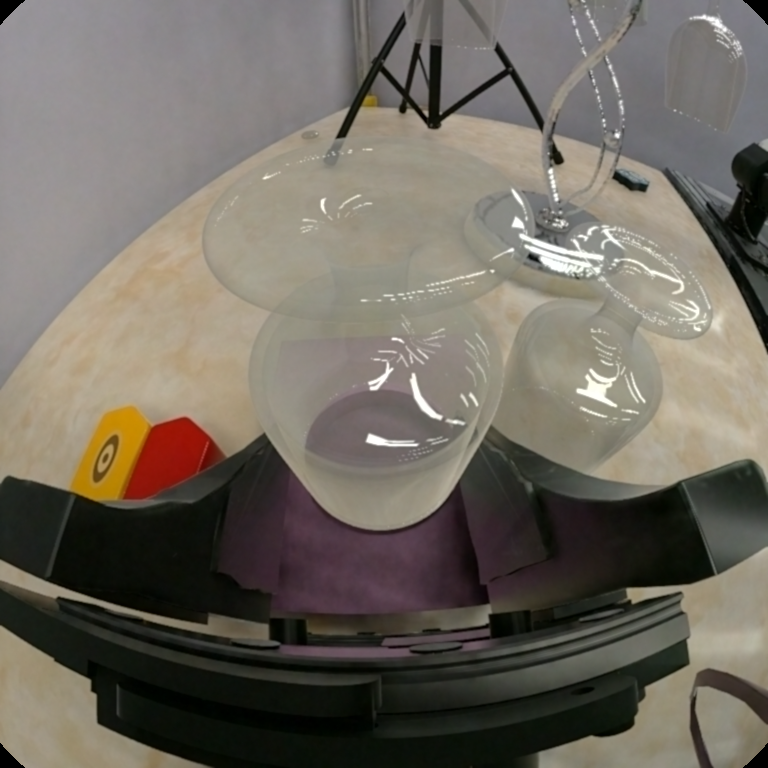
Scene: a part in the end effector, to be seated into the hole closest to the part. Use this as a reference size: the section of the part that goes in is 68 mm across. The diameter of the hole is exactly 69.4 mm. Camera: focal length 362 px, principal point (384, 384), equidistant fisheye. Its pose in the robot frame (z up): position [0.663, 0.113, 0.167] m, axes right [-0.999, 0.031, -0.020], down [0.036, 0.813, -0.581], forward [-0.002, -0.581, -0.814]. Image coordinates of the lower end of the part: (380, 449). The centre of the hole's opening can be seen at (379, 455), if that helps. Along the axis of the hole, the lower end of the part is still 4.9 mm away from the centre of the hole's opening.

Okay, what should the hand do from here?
Tilt the part's upper end 3.7° further from the camera, pivoting on its bottom. Shift the part 1 mm to the left and 1 mm nearer to the camera. Then guide it straight in.

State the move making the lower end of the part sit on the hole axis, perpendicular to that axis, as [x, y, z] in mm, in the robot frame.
[0.6, 0.7, 0.0]

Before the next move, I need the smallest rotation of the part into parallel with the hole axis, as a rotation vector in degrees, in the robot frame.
[4, 0, 0]

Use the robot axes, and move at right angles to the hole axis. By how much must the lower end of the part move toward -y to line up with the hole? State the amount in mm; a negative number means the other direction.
-1

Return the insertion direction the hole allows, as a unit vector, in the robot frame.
[0.00, 0.00, -1.00]
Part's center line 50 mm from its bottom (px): (376, 387)
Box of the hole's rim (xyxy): [300, 389, 459, 535]
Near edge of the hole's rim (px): (385, 535)
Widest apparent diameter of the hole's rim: 160 px
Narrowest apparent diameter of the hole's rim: 145 px
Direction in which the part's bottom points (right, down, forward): [0.01, 0.53, 0.85]
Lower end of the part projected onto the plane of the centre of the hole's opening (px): (380, 454)
